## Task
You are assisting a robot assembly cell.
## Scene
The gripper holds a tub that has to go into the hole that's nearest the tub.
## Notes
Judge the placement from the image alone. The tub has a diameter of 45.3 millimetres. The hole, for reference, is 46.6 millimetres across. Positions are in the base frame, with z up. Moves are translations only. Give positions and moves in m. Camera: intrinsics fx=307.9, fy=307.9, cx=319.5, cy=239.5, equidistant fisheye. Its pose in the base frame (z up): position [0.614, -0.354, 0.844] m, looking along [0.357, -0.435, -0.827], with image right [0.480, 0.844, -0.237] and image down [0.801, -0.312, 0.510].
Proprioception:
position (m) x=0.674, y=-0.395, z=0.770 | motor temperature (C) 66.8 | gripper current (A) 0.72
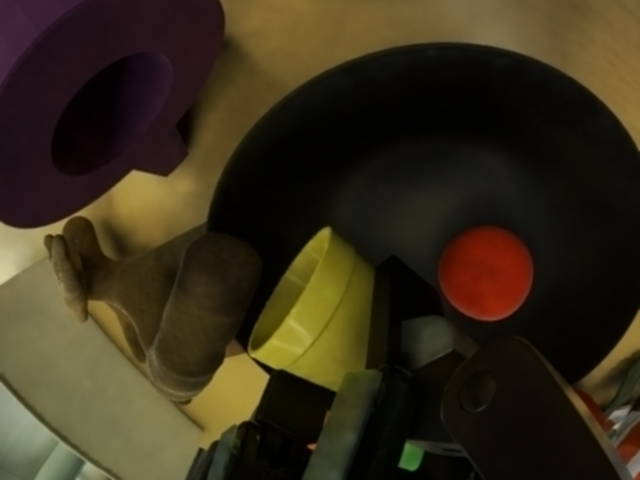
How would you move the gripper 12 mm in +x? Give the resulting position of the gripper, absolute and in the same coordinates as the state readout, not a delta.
x=0.686, y=-0.395, z=0.770
